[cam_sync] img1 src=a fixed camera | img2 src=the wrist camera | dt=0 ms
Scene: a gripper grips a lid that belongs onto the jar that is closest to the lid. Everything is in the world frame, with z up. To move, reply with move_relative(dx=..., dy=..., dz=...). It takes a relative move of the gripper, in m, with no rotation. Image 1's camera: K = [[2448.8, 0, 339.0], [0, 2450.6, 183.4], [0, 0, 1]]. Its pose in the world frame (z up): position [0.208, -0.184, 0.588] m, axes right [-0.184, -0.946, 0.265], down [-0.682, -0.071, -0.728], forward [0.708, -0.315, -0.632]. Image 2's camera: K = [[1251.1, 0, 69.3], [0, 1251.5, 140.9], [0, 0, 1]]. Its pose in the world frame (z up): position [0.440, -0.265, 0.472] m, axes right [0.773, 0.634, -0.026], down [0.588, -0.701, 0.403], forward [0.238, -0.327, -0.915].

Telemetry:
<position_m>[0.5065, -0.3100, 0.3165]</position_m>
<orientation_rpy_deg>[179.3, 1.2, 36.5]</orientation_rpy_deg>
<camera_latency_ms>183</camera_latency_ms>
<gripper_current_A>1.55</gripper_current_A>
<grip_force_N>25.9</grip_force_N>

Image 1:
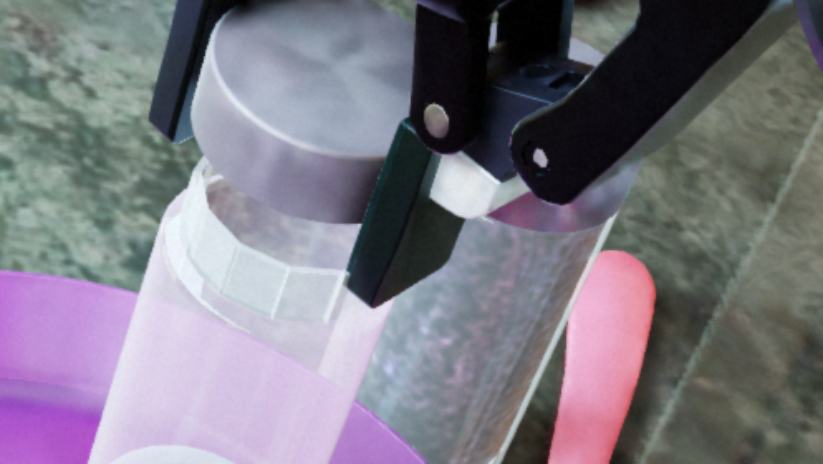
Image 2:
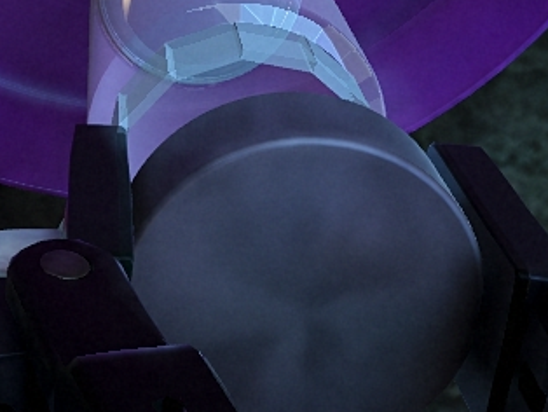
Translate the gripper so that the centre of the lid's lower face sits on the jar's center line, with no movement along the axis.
move_relative(dx=-0.0063, dy=0.0015, dz=0.0000)

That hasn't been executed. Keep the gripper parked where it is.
move_relative(dx=0.0000, dy=0.0000, dz=0.0000)

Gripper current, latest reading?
1.55 A
